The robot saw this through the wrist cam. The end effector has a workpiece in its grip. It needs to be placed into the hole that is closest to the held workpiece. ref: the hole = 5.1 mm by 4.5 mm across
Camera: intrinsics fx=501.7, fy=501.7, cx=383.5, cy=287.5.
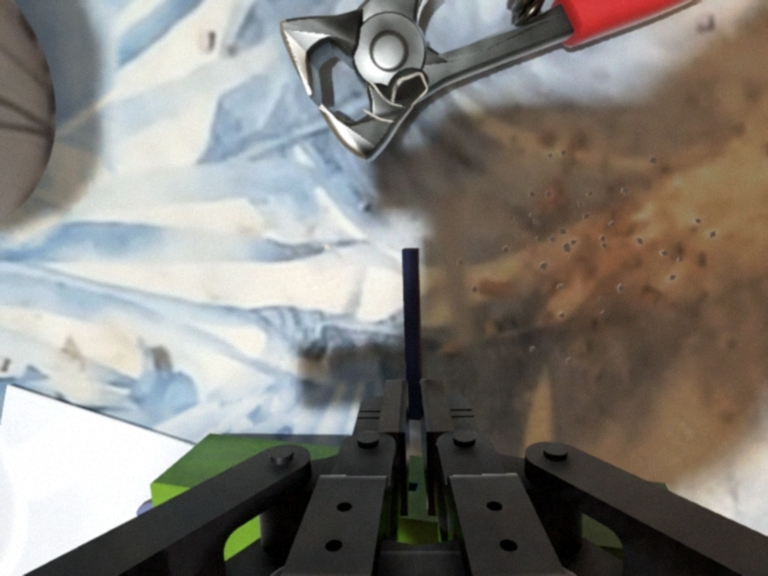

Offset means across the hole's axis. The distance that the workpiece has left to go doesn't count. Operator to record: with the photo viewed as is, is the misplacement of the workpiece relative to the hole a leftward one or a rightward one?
Rightward
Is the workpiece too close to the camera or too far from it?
Too close
